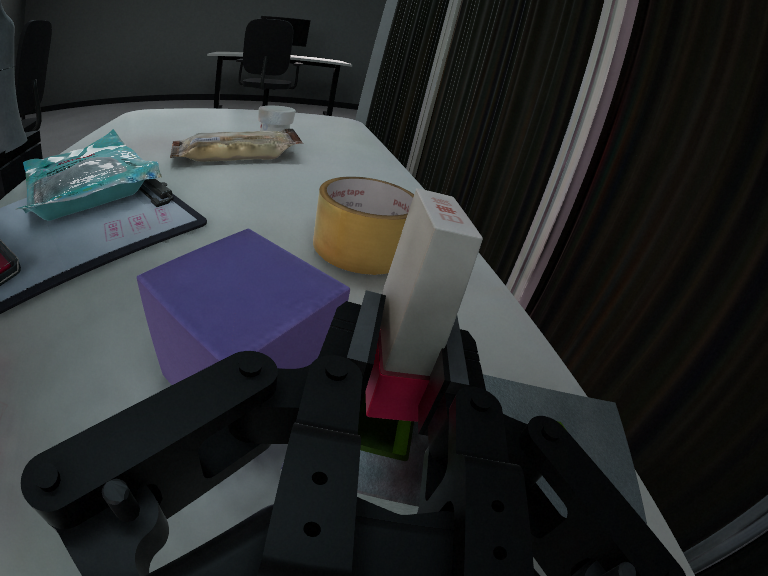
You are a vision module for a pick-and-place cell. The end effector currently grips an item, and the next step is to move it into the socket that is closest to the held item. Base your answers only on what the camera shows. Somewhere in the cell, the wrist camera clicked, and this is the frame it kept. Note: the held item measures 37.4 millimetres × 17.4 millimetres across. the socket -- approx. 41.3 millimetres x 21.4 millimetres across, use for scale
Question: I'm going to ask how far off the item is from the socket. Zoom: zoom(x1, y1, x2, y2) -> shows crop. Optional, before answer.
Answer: zoom(170, 120, 590, 540)
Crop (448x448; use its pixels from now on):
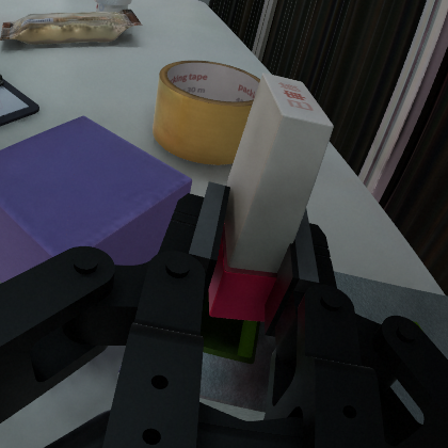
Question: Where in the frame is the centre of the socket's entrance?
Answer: (230, 302)
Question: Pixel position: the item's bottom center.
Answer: (233, 275)
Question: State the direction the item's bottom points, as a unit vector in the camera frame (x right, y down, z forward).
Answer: [-0.23, 0.83, 0.50]
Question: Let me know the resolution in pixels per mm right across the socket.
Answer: 2.8
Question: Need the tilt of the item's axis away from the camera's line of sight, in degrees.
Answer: 47°
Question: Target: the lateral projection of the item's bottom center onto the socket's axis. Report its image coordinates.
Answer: (239, 276)
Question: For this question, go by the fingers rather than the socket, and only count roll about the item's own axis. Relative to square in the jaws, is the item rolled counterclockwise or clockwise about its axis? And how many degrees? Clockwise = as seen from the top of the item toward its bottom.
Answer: counterclockwise, 8°
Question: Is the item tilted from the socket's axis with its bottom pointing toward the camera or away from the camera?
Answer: toward
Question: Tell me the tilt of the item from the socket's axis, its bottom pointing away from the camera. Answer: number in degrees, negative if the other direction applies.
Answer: -5
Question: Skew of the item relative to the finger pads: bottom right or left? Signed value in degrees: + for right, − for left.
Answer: 0
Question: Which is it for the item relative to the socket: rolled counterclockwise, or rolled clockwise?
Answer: counterclockwise
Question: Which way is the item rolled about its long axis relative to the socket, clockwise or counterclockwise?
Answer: counterclockwise
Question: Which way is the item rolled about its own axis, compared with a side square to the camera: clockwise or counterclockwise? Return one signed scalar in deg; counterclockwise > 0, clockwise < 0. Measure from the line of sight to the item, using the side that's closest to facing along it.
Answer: +17
